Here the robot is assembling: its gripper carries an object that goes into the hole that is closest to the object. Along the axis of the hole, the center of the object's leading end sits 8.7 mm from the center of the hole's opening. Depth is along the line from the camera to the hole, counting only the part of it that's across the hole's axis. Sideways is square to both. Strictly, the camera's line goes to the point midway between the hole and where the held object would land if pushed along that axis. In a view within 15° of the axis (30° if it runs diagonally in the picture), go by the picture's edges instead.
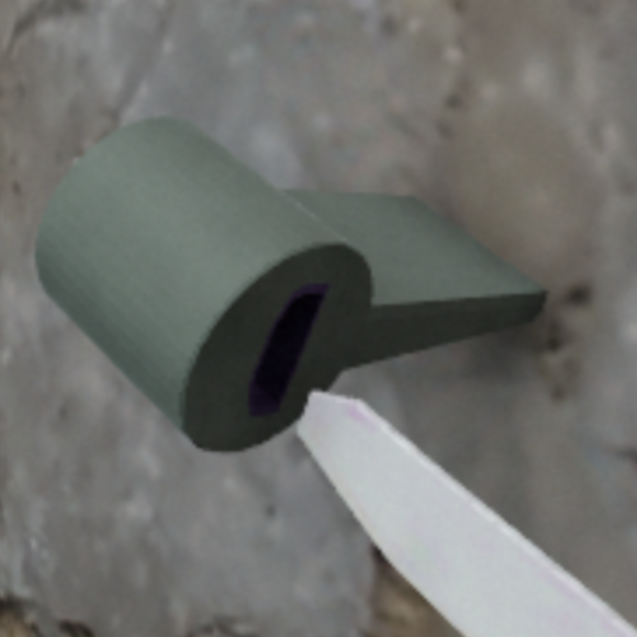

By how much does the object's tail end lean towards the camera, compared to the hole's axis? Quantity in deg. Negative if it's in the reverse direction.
+6

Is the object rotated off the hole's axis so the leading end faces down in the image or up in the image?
up
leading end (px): (306, 409)
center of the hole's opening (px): (282, 352)
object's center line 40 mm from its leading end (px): (506, 600)
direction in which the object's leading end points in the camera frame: [-0.70, -0.53, 0.48]
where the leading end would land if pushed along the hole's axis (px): (265, 374)
